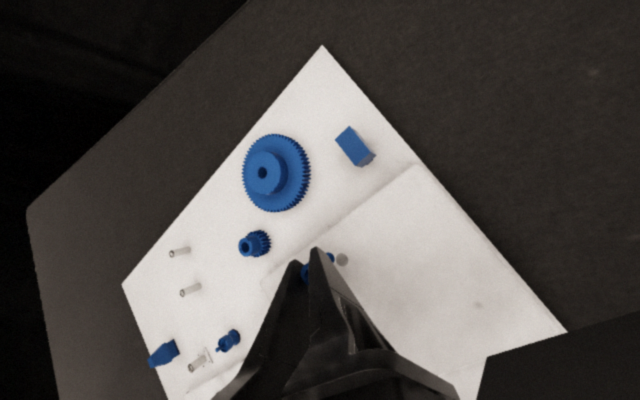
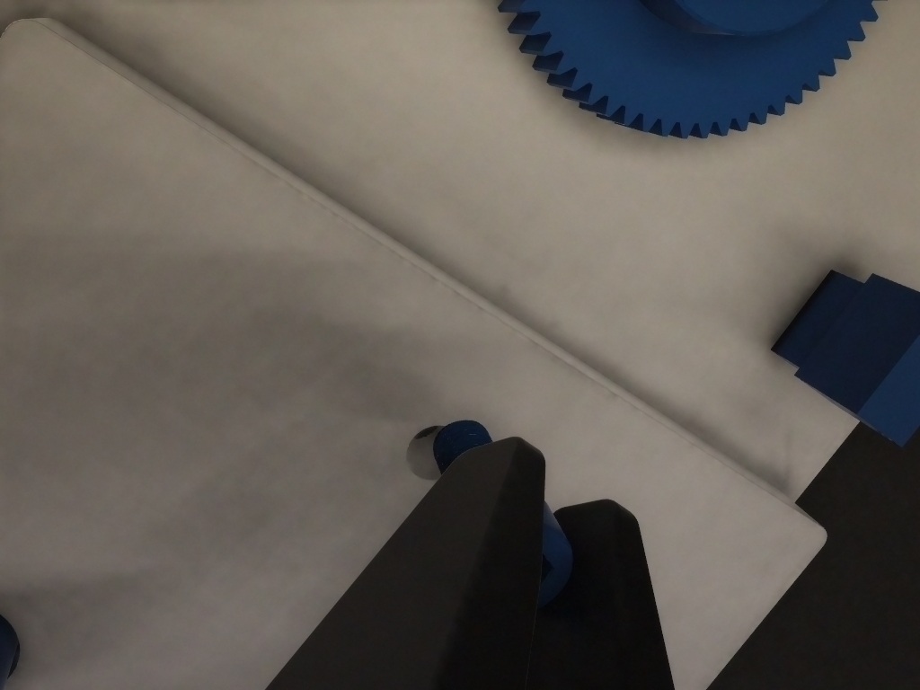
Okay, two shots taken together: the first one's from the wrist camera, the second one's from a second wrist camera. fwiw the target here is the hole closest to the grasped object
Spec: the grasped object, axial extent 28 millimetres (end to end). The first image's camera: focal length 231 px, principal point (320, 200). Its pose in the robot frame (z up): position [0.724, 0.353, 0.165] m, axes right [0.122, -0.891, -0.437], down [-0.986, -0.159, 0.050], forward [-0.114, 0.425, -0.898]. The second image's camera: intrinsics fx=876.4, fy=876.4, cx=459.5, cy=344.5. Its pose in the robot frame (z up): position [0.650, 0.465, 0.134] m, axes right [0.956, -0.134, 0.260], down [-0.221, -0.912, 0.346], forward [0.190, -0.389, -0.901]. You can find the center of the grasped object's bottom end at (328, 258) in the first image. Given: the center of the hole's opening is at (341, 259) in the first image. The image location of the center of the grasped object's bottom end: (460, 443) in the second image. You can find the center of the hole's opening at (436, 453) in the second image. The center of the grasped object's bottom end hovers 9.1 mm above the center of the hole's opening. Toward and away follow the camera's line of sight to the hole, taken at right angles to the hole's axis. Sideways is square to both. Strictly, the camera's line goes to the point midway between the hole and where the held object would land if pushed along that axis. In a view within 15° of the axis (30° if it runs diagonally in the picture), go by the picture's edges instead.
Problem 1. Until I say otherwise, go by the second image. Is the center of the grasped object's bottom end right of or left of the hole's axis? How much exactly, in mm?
right, 3.8 mm
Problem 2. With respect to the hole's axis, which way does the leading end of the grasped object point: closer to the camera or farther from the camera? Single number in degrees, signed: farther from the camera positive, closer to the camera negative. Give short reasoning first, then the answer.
If it were straight, the grasped object would be seen about 31° from end-on
It's seen about 34° from end-on
Its back end leans 34 - 31 = 3° farther from the camera, so its leading end points closer to the camera
So: -3
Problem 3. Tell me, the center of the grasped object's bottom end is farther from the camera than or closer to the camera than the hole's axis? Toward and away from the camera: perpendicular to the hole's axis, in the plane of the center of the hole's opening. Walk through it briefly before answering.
The second image: leading end at (460, 443), hole at (436, 453)
The first image: leading end at (328, 258), hole at (341, 259)
Let g be the gap along the axis, d the offset away from the second image's camera, and s the offset to the right in the second image
s ≈ 3.8 mm
In the second image it looks 0.3 mm out along the axis: 0.51 g + 0.86 d - 0.02 s = 0.3
In the first image it looks 6.0 mm out along the axis: 0.45 g - 0.75 d - 0.49 s = 6.0
Solving: g = 9.2 mm, d = -5.0 mm
So: closer
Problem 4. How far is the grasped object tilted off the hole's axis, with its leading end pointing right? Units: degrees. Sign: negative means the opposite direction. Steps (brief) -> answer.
Leading end at (460, 443)
10 mm back along its center line: (478, 482)
If it were straight, that would be at (481, 478)
The difference has a component of 4.2 px left
At about 7.82 px/mm, that's 4.2 / 7.82 = 0.5 mm
Its back end leans asin(0.5 / 10) = 3° that way, so its leading end points right
So: 3
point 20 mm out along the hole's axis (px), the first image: (330, 269)
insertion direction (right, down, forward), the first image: [0.44, -0.05, 0.90]
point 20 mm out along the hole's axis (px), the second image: (472, 524)
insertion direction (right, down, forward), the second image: [-0.26, -0.35, 0.90]
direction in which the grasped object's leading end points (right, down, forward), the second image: [-0.23, -0.41, 0.88]
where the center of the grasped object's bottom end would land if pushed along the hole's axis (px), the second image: (444, 415)
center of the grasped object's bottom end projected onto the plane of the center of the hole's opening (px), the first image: (334, 254)
